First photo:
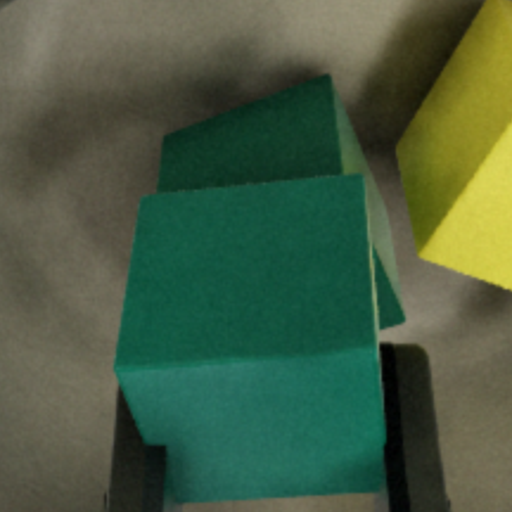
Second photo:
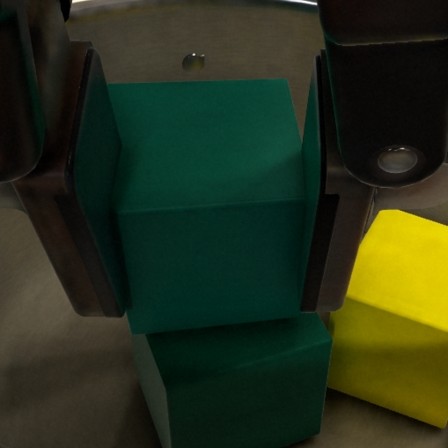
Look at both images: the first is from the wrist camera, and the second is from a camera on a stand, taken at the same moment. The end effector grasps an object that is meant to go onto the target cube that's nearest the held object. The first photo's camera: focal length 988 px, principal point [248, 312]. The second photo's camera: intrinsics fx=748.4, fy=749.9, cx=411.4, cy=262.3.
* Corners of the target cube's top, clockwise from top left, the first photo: [146, 244], [343, 175], [408, 324], [230, 378]
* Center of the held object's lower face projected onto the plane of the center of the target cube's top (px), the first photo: [266, 247]
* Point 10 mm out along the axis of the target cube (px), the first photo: [284, 332]
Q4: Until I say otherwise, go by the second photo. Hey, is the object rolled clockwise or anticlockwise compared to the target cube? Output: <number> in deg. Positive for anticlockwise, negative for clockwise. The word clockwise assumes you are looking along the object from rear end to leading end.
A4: -14
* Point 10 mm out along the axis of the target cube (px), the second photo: [225, 262]
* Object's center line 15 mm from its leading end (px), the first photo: [264, 344]
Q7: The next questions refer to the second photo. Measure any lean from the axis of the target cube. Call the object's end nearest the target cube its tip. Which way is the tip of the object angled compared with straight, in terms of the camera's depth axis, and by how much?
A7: Away from the camera, 6°
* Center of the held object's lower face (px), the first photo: [266, 261]
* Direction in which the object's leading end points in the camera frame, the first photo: [0.03, -0.75, 0.67]
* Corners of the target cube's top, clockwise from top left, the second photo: [120, 268], [274, 234], [335, 340], [165, 390]
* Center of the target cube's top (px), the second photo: [226, 303]
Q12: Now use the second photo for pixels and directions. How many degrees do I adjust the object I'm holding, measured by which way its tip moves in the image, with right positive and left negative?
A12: -2°
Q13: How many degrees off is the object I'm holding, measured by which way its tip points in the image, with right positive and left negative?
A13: 2°
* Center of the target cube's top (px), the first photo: [282, 285]
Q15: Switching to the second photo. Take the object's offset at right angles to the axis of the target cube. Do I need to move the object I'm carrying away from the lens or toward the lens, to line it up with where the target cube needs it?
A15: I need to move it toward the lens.
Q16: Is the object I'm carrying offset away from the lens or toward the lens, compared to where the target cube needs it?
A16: It's offset away from the lens.
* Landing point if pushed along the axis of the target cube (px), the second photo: [215, 274]
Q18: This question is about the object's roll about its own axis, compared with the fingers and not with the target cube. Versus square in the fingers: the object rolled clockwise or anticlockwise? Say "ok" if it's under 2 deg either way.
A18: Anticlockwise
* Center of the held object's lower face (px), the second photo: [215, 261]
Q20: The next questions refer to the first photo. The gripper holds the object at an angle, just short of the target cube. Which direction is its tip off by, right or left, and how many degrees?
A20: Right, 2 degrees
